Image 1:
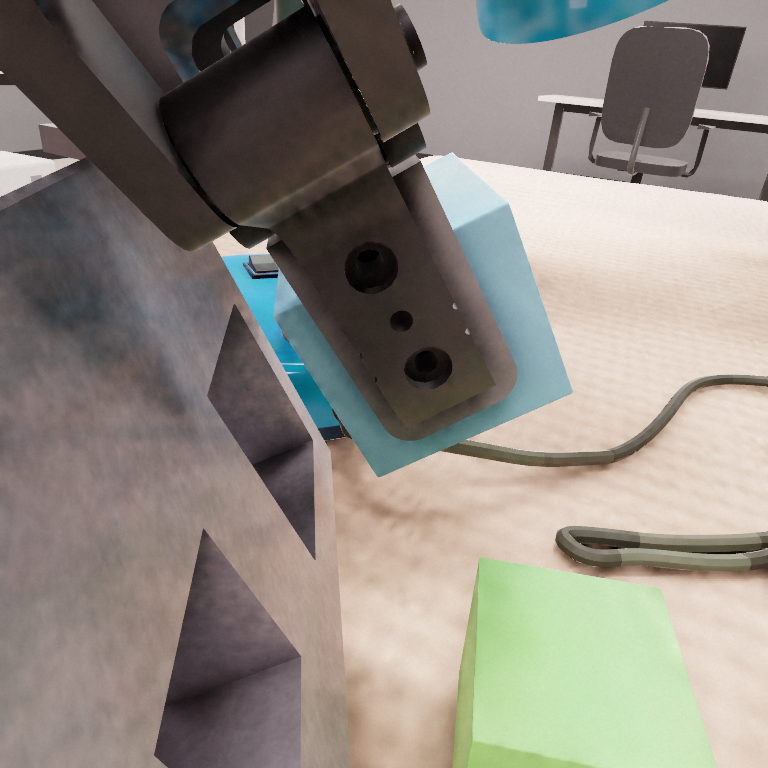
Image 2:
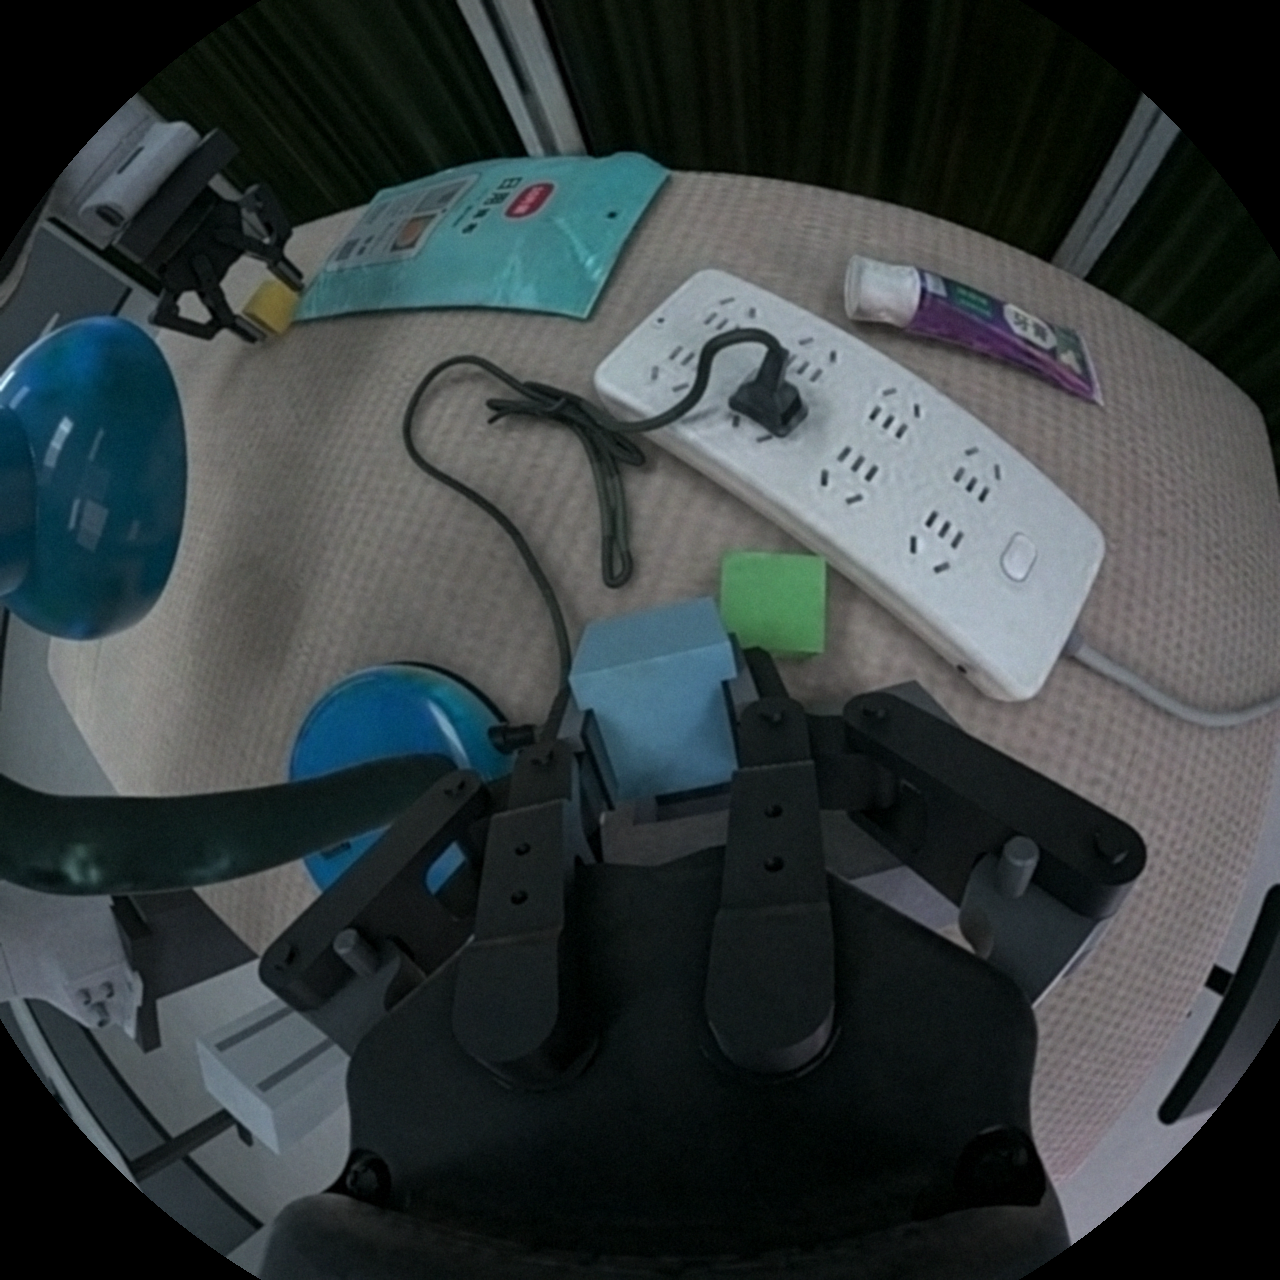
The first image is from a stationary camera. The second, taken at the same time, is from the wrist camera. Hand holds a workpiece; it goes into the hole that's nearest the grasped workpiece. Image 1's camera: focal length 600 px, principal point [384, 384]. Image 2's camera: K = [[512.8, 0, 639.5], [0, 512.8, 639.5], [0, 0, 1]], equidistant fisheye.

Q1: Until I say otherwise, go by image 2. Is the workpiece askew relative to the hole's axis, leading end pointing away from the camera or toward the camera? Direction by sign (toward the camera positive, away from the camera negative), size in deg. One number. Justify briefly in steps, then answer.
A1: If it were straight, the workpiece would be seen about 60° from end-on
It's seen about 56° from end-on
Its rear end leans 60 - 56 = 4° toward the camera, so its leading end points away from the camera
Answer: -4
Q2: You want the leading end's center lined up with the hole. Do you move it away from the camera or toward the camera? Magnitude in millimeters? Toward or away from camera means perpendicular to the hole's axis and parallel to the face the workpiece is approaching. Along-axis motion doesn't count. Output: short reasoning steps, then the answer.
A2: Image 2: leading end at [679, 751], hole at [698, 777]
Image 1: leading end at [326, 352], hole at [272, 423]
Let g be the gap along the axis, d the offset away from image 2's camera, and s the offset to the right in image 2
s ≈ -3.3 mm
In image 2 it looks 8.0 mm out along the axis: 0.83 g + 0.55 d + 0.01 s = 8.0
In image 1 it looks -8.1 mm across the axis (down is positive): 0.81 d + 0.58 s = -8.1
Solving: g = 14.7 mm, d = -7.6 mm
Answer: away, 7.6 mm
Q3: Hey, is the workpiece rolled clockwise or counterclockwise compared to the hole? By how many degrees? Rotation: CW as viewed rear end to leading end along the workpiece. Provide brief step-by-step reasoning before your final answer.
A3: Across its leading end, its midline runs from [616, 763] to [743, 738]
Matched to the hole, that would run from [616, 761] to [744, 739]
So it's rolled about 2° counterclockwise
Answer: counterclockwise, 2°
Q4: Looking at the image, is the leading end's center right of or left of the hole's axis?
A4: left
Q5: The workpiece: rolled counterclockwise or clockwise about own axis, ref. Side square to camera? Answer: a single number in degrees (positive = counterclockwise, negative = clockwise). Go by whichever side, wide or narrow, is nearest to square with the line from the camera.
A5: -5
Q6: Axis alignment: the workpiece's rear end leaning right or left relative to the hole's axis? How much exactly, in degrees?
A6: right, 1°
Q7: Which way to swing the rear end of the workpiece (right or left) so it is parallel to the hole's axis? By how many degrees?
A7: left, 1°
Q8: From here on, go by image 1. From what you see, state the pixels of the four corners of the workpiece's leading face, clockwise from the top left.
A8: [281, 238], [362, 374], [377, 479], [271, 317]
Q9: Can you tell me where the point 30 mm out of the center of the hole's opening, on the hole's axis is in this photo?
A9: [423, 361]
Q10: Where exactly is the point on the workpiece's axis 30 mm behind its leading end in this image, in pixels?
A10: [481, 277]
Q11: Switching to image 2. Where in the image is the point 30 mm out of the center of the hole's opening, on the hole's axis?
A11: [675, 687]
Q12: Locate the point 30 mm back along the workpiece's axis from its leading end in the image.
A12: [655, 651]
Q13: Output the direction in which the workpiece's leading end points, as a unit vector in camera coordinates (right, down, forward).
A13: [0.23, 0.90, 0.36]
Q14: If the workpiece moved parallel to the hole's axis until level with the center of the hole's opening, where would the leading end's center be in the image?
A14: [691, 794]
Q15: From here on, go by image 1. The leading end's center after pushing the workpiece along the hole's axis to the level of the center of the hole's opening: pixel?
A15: [252, 383]
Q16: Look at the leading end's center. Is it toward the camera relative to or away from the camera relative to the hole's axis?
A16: toward
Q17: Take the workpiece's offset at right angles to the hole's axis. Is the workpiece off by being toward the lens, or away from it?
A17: Toward the lens, 1.4 mm.
